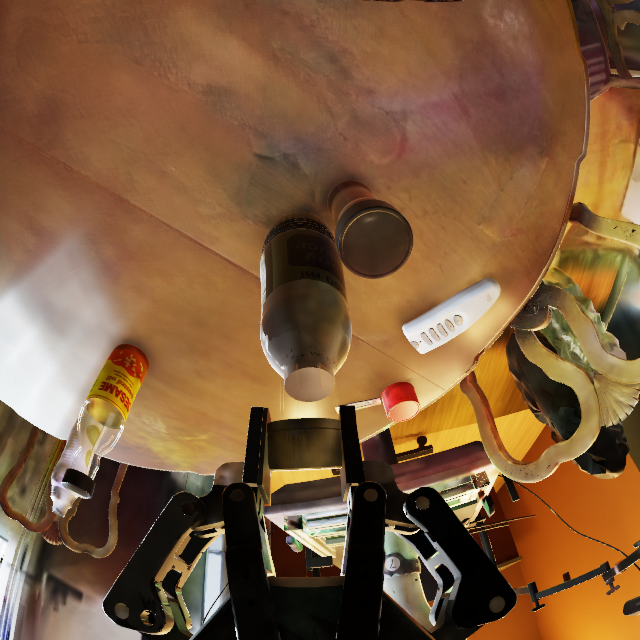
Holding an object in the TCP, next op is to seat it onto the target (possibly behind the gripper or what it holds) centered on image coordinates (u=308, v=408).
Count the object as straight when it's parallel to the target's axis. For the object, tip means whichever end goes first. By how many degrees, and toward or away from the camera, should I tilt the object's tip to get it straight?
27 degrees, away from the camera.
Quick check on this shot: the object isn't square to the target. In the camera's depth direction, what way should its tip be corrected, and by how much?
Away from the camera, 27°
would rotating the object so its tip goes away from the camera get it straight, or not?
yes
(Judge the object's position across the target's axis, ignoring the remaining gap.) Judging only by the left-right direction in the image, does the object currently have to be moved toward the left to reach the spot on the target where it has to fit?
No
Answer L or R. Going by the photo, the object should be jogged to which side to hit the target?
R
